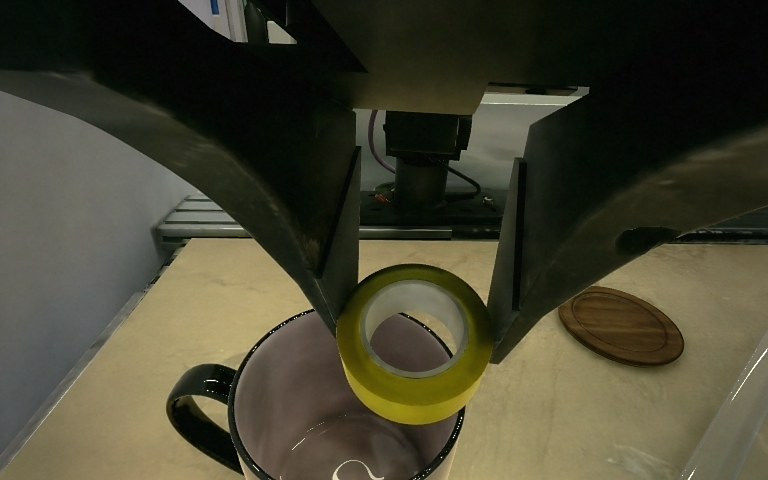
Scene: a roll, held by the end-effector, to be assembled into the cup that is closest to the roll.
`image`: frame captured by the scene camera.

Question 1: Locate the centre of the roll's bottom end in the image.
(412, 349)
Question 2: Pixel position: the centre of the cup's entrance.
(349, 379)
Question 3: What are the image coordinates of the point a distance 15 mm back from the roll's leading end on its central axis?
(413, 328)
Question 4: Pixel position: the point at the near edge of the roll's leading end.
(416, 425)
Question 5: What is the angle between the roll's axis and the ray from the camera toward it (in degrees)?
25.1°
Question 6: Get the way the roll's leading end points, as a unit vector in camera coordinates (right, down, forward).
[0.03, 0.66, 0.75]
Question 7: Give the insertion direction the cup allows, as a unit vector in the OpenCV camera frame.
[-0.03, 0.86, 0.51]
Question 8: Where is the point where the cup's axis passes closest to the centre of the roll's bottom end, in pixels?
(348, 330)
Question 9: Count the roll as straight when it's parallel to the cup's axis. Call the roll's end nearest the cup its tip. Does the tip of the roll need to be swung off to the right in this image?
No.
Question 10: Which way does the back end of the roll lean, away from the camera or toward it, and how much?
Toward the camera, 17.6 degrees.
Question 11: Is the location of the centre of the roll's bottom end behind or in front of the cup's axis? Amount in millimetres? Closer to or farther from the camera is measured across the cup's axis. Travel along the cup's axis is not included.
in front, 8.3 mm
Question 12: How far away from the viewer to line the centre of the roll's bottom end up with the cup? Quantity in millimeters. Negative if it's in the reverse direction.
8.3
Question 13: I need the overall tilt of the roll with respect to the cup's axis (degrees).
17.9°
